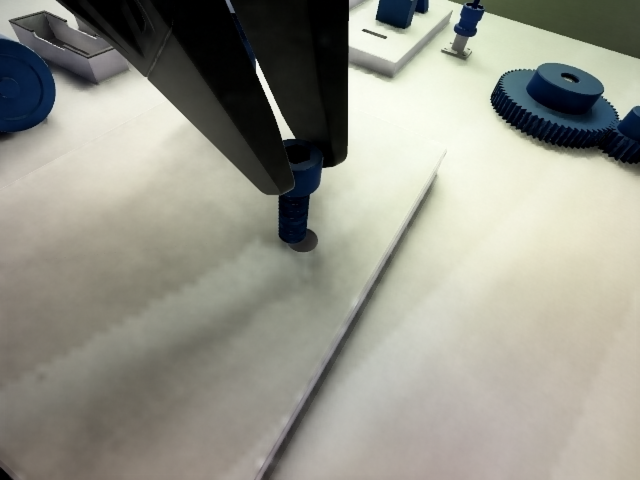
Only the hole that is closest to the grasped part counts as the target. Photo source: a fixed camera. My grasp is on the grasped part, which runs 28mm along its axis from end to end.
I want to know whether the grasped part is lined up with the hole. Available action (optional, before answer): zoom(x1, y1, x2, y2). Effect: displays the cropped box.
zoom(210, 120, 350, 260)
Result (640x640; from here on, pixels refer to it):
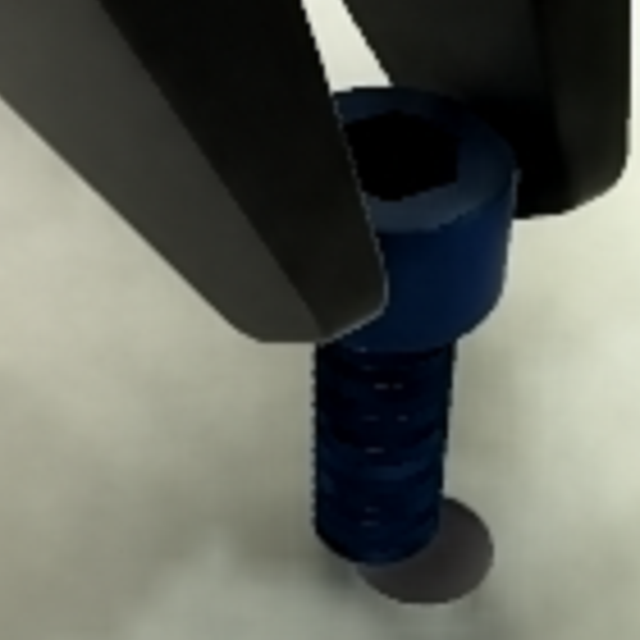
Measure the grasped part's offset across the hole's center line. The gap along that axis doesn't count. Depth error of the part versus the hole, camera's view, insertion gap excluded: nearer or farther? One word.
farther
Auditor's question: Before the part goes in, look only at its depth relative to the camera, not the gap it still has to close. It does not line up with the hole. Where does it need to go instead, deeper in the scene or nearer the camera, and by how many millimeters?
Nearer the camera, 1.6 mm
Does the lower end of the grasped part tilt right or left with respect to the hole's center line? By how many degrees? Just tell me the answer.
Right, 1 degree
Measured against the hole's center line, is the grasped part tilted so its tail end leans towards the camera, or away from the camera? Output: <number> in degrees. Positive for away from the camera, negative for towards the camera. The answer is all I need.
+1
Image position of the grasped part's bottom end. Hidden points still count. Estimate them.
(376, 520)
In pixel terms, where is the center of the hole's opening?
(422, 546)
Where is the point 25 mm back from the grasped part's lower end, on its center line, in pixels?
(391, 207)
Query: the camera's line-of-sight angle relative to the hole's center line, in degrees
39 degrees
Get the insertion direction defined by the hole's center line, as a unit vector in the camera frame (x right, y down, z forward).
[-0.11, 0.62, 0.78]
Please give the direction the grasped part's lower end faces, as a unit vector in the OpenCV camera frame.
[-0.09, 0.64, 0.76]
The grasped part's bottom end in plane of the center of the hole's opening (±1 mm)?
Yes
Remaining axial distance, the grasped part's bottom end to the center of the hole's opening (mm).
0.2 mm
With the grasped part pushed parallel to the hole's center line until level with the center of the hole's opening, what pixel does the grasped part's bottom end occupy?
(376, 522)
